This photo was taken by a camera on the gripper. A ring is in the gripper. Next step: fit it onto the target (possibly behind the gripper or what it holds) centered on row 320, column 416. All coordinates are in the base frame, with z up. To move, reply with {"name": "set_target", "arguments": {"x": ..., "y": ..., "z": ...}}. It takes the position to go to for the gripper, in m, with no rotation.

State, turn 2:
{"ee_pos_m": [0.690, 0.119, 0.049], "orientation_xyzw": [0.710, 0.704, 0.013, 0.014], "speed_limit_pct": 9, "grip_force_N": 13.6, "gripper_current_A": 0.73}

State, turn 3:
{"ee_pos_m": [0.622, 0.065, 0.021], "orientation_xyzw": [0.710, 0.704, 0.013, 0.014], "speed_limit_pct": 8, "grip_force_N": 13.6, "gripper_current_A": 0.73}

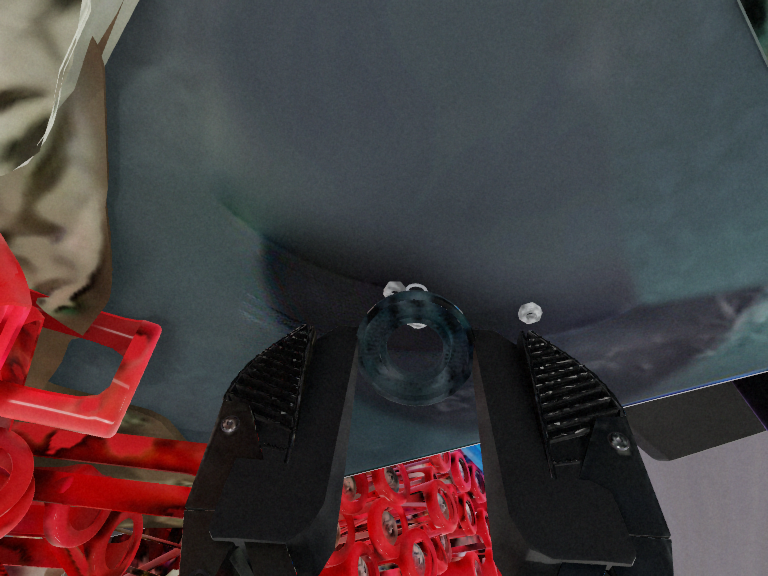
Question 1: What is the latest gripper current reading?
0.73 A

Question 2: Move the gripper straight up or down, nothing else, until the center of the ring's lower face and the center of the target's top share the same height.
{"name": "set_target", "arguments": {"x": 0.622, "y": 0.065, "z": 0.006}}
